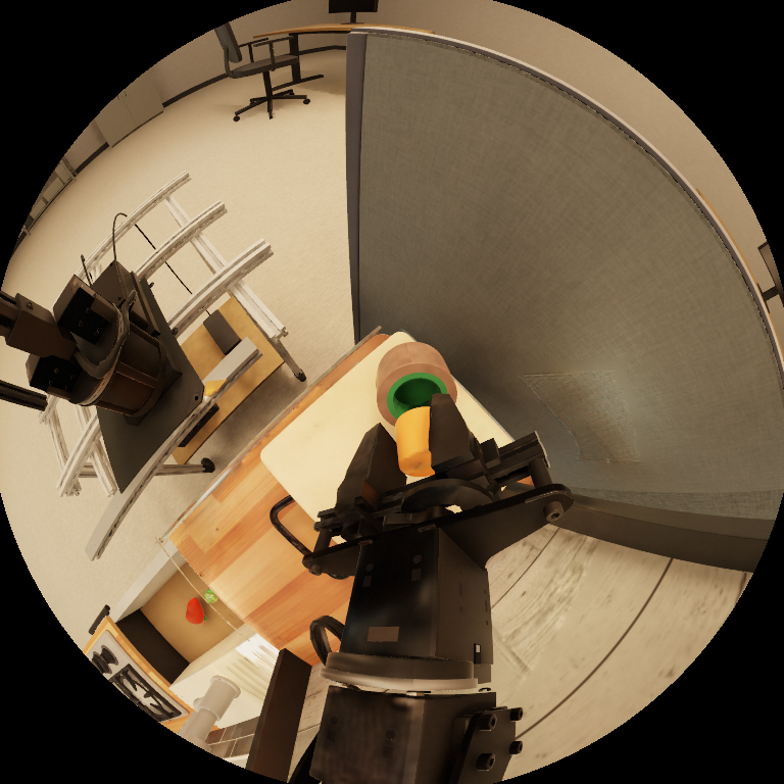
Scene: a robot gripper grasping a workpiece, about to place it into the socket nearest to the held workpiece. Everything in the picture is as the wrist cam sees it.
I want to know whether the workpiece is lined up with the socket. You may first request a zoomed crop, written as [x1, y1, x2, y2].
[350, 350, 480, 480]
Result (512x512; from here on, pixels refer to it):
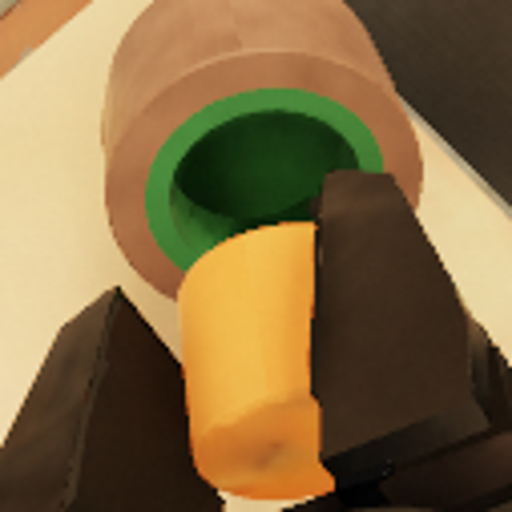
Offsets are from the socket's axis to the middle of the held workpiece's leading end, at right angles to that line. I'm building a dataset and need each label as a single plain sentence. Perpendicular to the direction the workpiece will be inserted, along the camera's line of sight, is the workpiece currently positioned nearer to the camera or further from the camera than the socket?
It is positioned further from the camera.
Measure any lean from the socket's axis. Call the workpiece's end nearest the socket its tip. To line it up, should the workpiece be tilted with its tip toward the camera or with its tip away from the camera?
Tilt it 14.3° with its tip away from the camera.
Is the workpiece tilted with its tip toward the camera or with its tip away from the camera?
It's tilted 14.3° with its tip toward the camera.
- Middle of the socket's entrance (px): (266, 195)
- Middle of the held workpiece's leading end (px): (280, 287)
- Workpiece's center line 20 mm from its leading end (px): (303, 416)
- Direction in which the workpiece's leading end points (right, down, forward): [-0.08, -0.70, 0.71]
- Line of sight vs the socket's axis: 33.1°
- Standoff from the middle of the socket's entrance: 18.2 mm
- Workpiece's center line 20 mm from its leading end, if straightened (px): (301, 390)
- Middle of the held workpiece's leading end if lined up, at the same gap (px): (283, 270)
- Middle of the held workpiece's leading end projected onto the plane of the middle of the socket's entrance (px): (264, 212)
